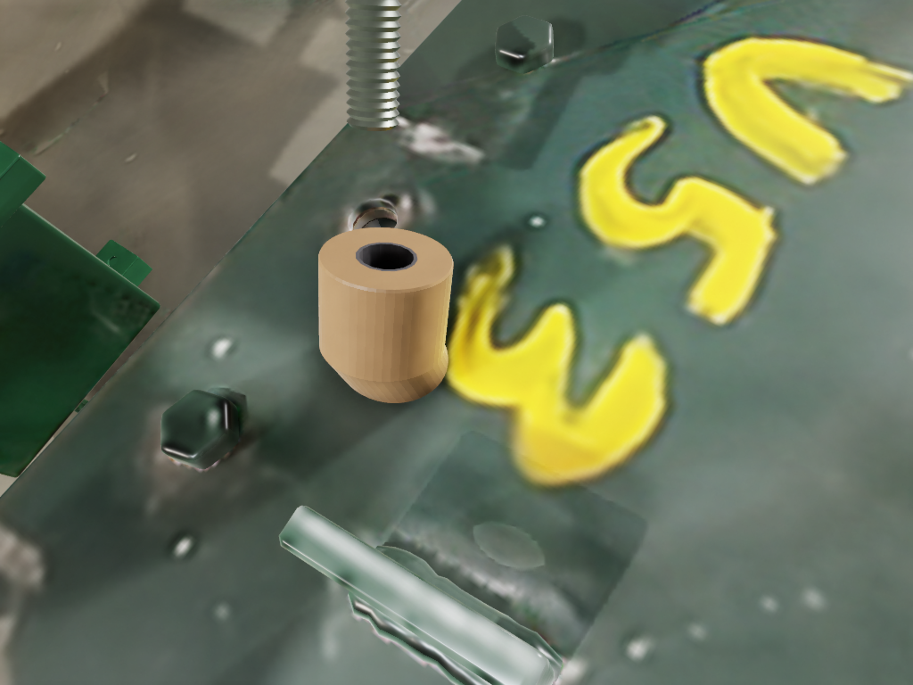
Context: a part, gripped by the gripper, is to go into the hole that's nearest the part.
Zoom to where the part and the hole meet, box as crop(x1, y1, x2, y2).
crop(110, 0, 590, 480)
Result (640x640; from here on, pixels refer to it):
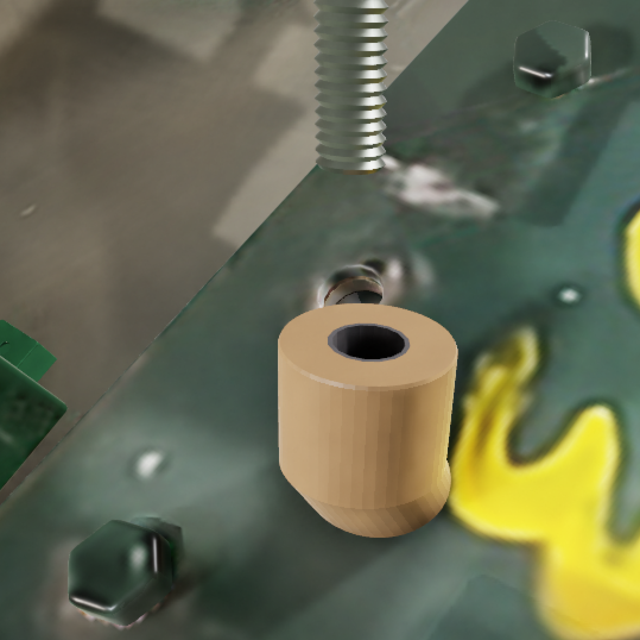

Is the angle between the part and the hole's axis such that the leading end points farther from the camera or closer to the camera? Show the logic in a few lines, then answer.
Leading end at (350, 168)
10 mm back along its center line: (350, 88)
If it were straight, that would be at (353, 90)
The difference has a component of 1.9 px farther from the camera
At about 1.96 px/mm, that's 1.9 / 1.96 = 1.0 mm
Its rear end leans asin(1.0 / 10) = 6° that way, so its leading end points closer to the camera
=> closer

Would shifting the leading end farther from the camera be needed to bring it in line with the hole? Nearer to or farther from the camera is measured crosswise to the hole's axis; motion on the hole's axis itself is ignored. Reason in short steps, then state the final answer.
Leading end at (350, 168), hole at (368, 341)
Gap along the axis ≈ 27.2 mm
Pushed straight in, it lands at (344, 349)
Its miss has a component of 8.8 px closer to the camera
Scale that way ≈ 3.12 px/mm
Offset = 8.8 / 3.12 = 2.8 mm
=> yes

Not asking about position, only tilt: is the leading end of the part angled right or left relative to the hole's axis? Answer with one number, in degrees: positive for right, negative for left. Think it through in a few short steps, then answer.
Leading end at (350, 168)
10 mm back along its center line: (350, 88)
If it were straight, that would be at (353, 90)
The difference has a component of 2.4 px left
At about 7.89 px/mm, that's 2.4 / 7.89 = 0.3 mm
Its rear end leans asin(0.3 / 10) = 2° that way, so its leading end points right
=> 2

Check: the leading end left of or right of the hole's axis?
left

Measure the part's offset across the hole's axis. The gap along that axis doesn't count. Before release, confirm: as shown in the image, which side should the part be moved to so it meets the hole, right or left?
Right
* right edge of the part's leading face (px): (385, 169)
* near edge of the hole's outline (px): (368, 359)
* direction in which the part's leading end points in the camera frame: [-0.06, 0.87, 0.48]
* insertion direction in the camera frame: [-0.10, 0.82, 0.56]
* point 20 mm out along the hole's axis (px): (375, 214)
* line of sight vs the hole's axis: 62°
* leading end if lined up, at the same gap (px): (377, 163)
